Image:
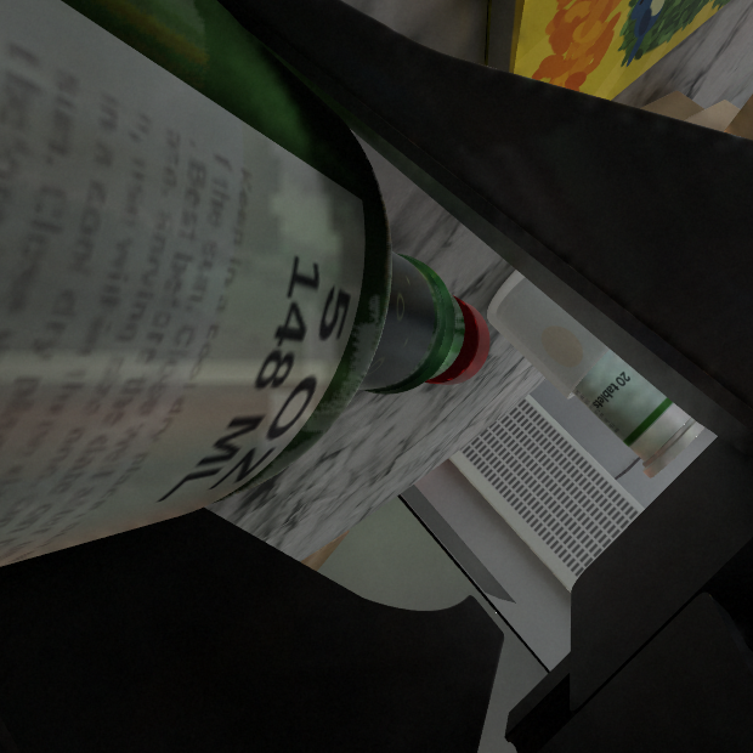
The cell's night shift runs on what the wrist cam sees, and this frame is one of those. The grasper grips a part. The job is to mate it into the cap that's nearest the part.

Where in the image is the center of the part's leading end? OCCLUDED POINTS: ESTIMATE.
(414, 329)

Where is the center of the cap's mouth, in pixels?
(434, 337)

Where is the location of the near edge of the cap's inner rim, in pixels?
(475, 350)

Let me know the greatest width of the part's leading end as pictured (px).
103 px

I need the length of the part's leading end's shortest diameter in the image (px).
97 px

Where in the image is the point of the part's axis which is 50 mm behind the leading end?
(311, 304)

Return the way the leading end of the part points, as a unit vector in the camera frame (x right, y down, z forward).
[0.32, 0.17, 0.93]

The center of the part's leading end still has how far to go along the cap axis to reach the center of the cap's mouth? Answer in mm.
27.1 mm

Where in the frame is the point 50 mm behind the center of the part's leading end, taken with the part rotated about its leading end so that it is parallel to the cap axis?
(309, 295)

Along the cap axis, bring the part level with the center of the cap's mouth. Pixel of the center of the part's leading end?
(448, 340)

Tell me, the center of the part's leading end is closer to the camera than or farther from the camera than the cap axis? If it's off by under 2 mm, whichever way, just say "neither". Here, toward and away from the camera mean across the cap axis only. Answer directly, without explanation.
closer

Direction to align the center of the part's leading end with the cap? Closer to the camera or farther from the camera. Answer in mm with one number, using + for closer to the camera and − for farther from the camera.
-3.8

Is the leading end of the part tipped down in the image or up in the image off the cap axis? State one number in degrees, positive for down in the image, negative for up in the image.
-1

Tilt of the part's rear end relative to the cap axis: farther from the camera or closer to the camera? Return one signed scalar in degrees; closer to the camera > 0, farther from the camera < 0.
1
